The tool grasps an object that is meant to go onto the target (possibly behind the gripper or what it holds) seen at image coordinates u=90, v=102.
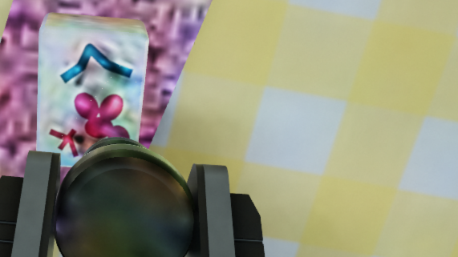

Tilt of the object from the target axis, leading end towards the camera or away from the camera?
away
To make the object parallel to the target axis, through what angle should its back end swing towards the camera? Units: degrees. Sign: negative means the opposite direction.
-5.8
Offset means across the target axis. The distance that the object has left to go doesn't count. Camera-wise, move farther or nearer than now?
Nearer
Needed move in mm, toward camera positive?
8.7 mm
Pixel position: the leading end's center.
(119, 176)
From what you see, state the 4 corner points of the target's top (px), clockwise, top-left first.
(39, 26), (149, 32), (136, 172), (35, 166)
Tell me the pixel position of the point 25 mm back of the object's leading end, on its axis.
(122, 216)
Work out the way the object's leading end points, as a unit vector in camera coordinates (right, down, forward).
[-0.01, -0.25, 0.97]
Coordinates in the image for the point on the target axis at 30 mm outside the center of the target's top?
(88, 141)
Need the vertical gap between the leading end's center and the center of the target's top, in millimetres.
31.5 mm
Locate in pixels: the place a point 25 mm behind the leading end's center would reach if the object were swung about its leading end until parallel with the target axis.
(122, 227)
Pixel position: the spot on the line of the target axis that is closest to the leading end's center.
(88, 144)
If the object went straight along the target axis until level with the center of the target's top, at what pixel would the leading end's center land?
(116, 129)
